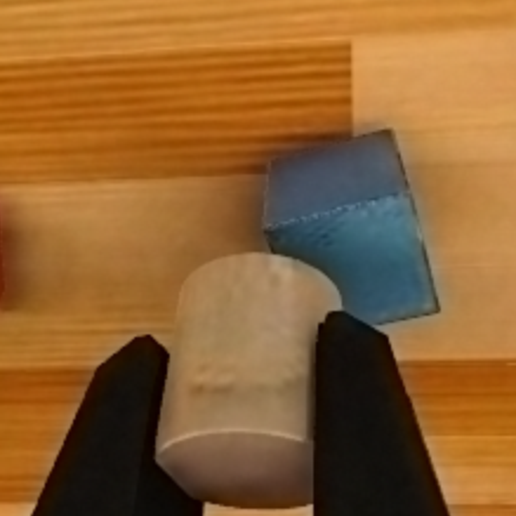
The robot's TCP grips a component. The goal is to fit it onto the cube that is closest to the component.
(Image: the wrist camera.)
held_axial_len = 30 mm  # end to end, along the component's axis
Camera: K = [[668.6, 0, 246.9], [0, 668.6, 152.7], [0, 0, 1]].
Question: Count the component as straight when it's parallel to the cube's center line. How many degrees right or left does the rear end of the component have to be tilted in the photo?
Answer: 2° right.

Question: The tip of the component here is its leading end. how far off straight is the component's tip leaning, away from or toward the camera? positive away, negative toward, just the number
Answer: -15°

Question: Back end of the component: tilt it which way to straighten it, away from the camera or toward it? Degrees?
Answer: Toward the camera, 15°

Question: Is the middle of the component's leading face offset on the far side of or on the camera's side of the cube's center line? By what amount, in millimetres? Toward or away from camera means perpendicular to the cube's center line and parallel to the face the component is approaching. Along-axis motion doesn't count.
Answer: 3 mm to the camera's side

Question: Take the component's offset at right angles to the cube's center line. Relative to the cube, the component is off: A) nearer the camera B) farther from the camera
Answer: A

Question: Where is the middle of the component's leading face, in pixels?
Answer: [260, 301]

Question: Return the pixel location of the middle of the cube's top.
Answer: [354, 272]

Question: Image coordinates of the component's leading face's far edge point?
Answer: [266, 344]

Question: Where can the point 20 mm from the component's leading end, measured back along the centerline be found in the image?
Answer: [254, 407]

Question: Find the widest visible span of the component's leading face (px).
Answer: 161

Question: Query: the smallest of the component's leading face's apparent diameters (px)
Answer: 93

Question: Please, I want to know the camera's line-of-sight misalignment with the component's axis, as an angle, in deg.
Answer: 56

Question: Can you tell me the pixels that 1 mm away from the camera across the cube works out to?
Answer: 4.1

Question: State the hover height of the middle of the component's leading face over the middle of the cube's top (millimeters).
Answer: 12

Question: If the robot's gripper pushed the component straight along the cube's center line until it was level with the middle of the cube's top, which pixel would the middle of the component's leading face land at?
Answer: [262, 260]
